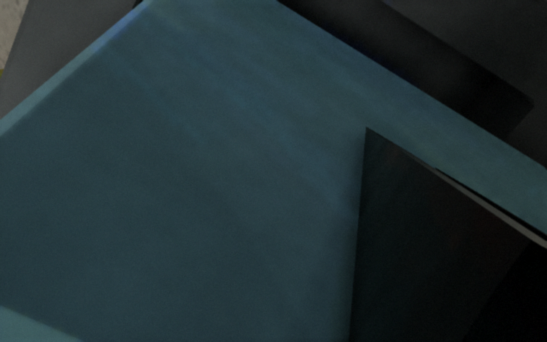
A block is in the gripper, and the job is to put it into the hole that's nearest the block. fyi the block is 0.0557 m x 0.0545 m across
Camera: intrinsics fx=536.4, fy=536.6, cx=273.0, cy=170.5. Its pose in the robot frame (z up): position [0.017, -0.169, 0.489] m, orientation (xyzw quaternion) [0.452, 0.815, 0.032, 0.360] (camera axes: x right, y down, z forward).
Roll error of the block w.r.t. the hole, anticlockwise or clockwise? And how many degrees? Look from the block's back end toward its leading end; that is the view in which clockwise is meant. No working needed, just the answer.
Anticlockwise, 1 deg

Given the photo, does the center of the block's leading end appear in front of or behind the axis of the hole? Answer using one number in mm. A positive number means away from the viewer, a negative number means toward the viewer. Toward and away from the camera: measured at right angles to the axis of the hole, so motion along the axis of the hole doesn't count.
4

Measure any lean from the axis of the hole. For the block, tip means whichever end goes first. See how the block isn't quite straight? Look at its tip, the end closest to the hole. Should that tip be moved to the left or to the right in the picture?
Left

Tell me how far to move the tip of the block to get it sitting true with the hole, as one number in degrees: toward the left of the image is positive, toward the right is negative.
6°

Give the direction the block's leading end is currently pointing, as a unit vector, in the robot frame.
[0.16, -0.49, -0.86]

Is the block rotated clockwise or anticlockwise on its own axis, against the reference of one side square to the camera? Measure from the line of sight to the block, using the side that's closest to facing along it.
Clockwise

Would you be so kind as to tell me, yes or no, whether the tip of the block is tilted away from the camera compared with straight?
Yes

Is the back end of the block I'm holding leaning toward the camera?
Yes.

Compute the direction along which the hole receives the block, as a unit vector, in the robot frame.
[0.16, -0.58, -0.80]
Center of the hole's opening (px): (277, 161)
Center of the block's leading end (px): (281, 211)
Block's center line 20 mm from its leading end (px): (273, 304)
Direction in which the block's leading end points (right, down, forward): [0.06, -0.50, 0.86]
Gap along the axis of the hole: 8 mm
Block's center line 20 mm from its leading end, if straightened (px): (290, 308)
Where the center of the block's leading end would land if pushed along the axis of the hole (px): (278, 183)
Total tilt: 6 deg
